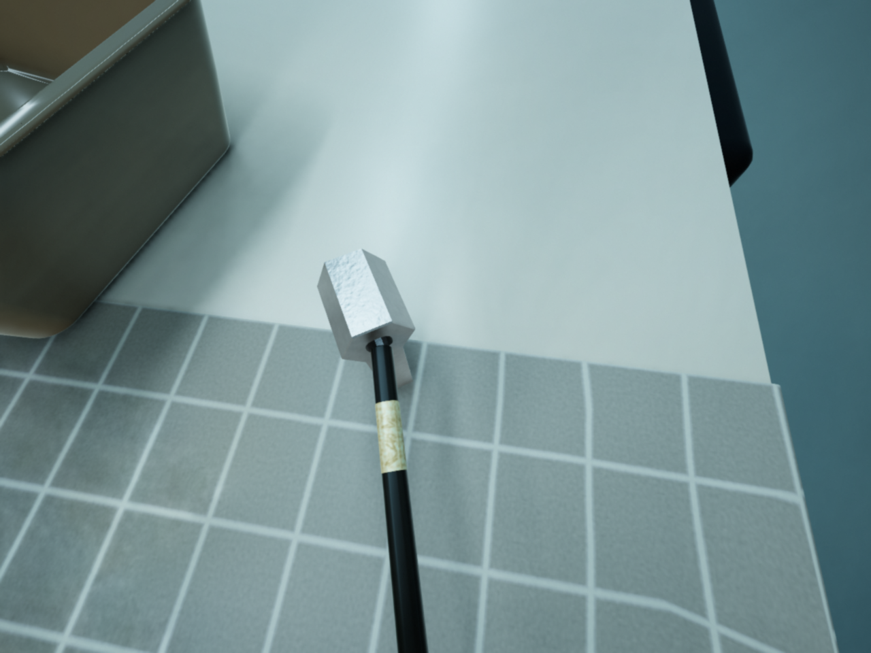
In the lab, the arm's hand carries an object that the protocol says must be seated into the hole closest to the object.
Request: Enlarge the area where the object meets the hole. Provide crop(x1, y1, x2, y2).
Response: crop(320, 320, 440, 440)
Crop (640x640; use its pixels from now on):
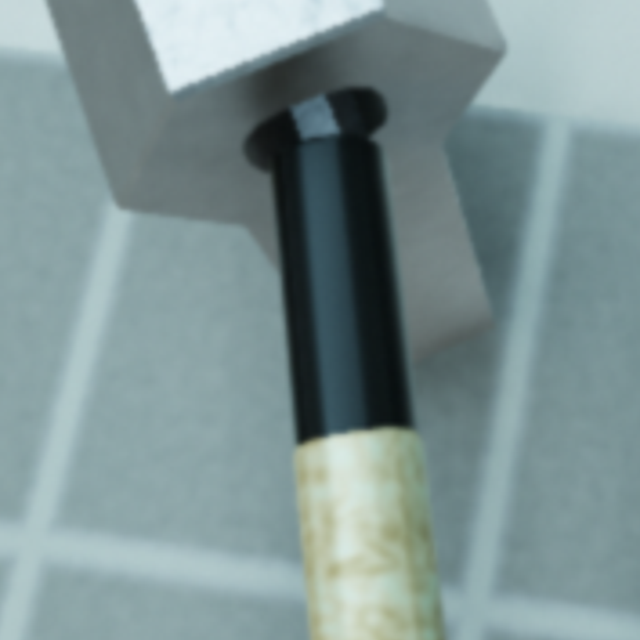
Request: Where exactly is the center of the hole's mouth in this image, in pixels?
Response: (316, 130)
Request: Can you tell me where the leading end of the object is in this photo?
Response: (328, 151)
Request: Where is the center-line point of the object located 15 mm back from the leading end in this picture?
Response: (352, 381)
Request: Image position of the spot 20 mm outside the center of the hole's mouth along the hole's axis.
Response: (426, 407)
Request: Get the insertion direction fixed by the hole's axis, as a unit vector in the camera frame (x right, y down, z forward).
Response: [-0.39, -0.83, 0.39]
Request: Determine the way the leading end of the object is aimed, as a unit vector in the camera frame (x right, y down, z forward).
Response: [-0.15, -0.91, 0.39]
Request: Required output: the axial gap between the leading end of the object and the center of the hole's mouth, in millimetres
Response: 3
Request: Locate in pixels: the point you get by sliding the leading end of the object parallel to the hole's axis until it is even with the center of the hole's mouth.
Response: (313, 113)
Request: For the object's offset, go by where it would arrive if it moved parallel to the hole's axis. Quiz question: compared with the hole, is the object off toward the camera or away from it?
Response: Toward it
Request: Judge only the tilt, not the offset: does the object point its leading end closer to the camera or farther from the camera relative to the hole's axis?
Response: Closer
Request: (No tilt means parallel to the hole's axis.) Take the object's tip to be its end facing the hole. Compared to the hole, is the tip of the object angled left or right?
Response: Right.
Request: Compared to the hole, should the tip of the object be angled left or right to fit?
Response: Left.
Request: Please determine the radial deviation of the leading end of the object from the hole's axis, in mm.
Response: 3
